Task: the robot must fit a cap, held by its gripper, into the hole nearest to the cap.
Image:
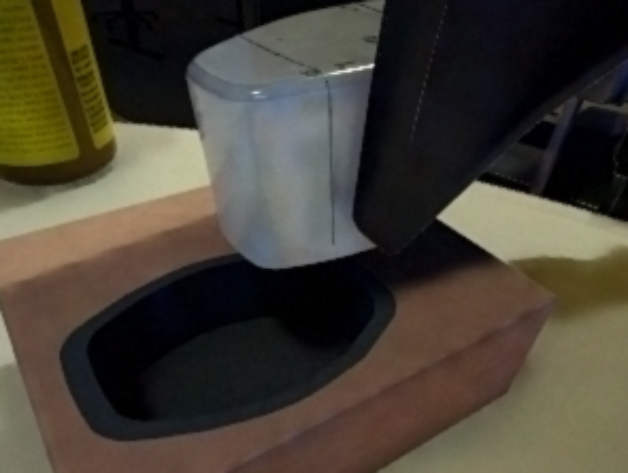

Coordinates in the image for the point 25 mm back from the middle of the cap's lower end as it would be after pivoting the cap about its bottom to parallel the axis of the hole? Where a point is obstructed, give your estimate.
(353, 45)

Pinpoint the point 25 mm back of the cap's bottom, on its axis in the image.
(338, 48)

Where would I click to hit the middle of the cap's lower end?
(339, 202)

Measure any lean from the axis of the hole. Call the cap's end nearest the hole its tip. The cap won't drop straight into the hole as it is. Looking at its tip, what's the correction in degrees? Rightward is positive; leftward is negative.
-5°

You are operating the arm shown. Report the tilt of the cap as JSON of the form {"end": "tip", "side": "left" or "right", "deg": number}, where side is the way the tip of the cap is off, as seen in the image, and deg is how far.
{"end": "tip", "side": "right", "deg": 5}

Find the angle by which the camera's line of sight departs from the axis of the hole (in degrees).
48 degrees

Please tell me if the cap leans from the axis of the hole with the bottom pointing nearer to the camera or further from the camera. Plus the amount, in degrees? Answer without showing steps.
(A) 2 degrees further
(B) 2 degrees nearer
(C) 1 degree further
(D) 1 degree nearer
A

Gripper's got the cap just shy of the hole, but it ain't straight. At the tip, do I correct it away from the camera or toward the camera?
Toward

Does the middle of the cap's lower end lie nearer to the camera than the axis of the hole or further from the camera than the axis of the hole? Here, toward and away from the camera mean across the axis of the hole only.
further

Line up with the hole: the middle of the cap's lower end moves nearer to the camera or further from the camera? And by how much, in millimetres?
nearer, 20.8 mm

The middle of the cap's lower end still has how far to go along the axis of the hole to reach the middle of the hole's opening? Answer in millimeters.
11.7 mm

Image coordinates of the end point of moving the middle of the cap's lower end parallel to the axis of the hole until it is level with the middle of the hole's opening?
(335, 255)

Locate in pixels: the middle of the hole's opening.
(238, 322)
